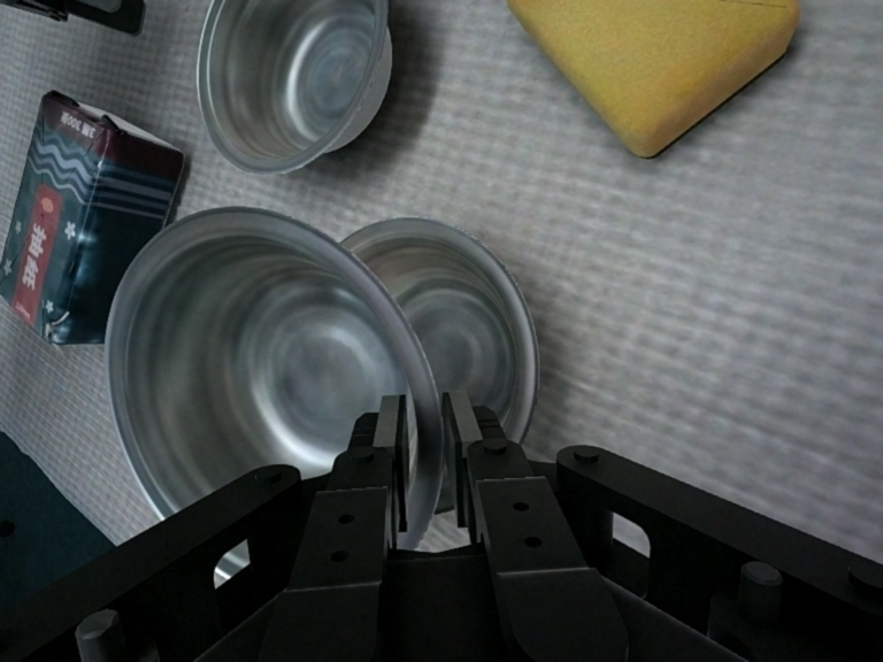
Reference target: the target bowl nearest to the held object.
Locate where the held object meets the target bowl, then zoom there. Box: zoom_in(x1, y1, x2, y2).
zoom_in(150, 170, 630, 650)
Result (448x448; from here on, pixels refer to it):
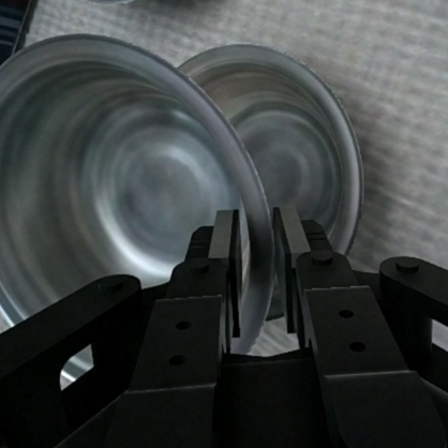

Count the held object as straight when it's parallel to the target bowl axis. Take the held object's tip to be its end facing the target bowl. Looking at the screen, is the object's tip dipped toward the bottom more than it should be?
No

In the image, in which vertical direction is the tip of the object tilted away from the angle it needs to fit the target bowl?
Up

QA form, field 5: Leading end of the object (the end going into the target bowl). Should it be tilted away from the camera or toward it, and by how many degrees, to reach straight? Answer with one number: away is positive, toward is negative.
-6°

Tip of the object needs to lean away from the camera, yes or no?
No

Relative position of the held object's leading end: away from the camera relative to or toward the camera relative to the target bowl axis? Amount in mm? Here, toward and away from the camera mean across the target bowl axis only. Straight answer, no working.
away, 9 mm

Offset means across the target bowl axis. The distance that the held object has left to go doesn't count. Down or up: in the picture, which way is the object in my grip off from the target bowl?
down

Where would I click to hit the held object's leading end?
(167, 194)

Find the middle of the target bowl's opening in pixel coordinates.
(230, 182)

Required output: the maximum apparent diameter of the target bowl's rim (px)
249 px

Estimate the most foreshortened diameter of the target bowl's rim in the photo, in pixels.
207 px

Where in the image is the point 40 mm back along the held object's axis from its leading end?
(105, 226)

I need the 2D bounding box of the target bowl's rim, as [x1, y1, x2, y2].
[138, 59, 347, 306]

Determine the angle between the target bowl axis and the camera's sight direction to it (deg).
34°

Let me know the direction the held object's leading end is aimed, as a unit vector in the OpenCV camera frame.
[0.37, -0.20, 0.91]

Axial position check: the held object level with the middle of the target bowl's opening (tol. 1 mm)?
no

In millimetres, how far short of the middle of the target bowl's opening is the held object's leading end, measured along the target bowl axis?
35 mm

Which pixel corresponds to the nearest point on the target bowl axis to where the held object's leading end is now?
(184, 186)

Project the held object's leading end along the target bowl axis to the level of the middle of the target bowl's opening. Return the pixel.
(215, 189)
